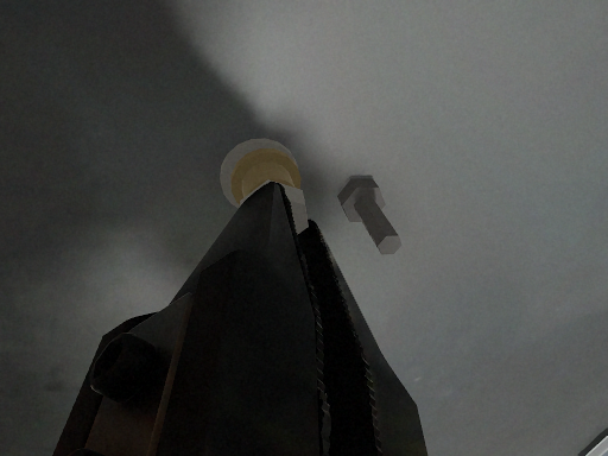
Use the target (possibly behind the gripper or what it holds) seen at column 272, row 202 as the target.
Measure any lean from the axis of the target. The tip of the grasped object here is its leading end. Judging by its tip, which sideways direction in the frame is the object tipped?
Right
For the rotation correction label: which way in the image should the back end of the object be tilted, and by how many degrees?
Right, 8°
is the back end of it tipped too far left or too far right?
left
